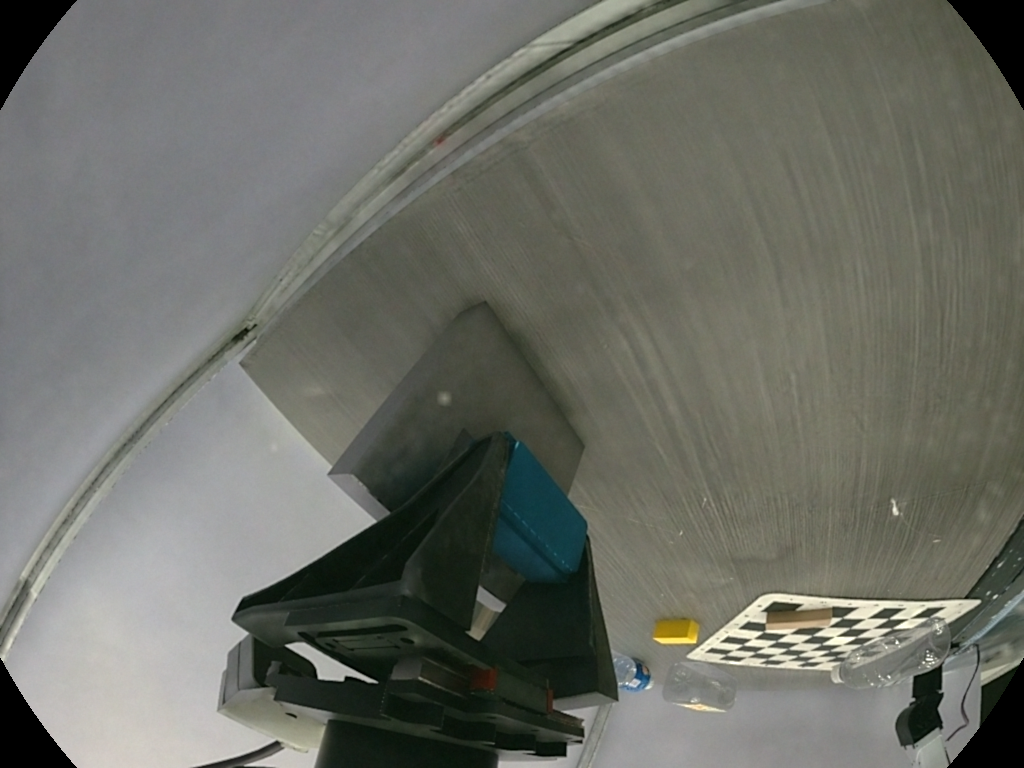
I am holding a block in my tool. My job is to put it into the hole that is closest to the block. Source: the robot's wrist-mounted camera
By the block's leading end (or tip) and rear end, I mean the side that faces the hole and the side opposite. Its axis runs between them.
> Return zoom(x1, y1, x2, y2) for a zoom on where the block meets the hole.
zoom(280, 350, 580, 650)
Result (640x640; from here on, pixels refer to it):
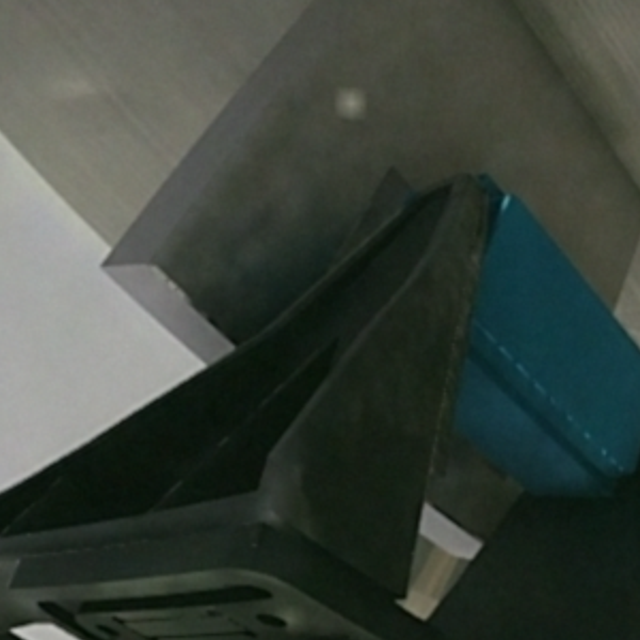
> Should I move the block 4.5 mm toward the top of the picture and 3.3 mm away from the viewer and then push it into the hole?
No. Swing the block's rear end 5 degrees toward the bottom of the picture and 2 degrees toward the viewer, pivoting on its leading end. Then make that move, and guide it straight in.
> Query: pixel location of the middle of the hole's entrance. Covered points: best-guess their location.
(450, 334)
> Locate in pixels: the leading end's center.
(475, 356)
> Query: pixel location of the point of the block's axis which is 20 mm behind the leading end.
(559, 347)
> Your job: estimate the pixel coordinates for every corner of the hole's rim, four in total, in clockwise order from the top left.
(391, 163), (558, 354), (505, 482), (306, 303)
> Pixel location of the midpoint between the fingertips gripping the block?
(515, 319)
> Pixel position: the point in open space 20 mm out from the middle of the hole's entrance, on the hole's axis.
(525, 333)
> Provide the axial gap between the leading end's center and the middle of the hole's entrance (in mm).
9.9 mm
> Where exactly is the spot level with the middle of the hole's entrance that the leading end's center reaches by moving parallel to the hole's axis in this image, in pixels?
(439, 355)
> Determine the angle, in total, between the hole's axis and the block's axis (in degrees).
5 degrees
